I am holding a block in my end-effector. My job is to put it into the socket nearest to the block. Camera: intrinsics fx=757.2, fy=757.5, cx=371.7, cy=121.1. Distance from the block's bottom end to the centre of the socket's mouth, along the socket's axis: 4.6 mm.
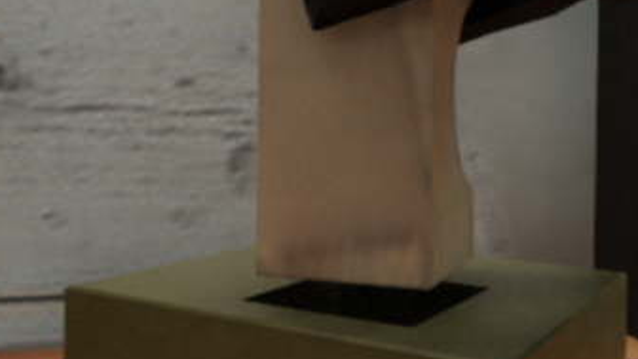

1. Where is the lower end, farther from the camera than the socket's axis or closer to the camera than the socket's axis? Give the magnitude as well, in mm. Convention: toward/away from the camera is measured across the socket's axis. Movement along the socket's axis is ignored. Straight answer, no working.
0.1 mm farther
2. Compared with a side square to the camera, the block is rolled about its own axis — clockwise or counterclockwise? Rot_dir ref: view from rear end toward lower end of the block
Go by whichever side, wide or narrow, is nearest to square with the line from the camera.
Clockwise
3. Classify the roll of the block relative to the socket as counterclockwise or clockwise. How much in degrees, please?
9 deg counterclockwise
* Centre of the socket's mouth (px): (371, 293)
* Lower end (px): (372, 266)
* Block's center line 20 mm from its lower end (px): (373, 151)
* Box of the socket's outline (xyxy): [239, 268, 490, 328]
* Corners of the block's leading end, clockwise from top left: (254, 276), (329, 247), (474, 258), (429, 292)
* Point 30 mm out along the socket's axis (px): (374, 120)
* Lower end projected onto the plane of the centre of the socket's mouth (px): (371, 293)
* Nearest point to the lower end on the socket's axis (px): (371, 266)
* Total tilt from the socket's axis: 0 deg
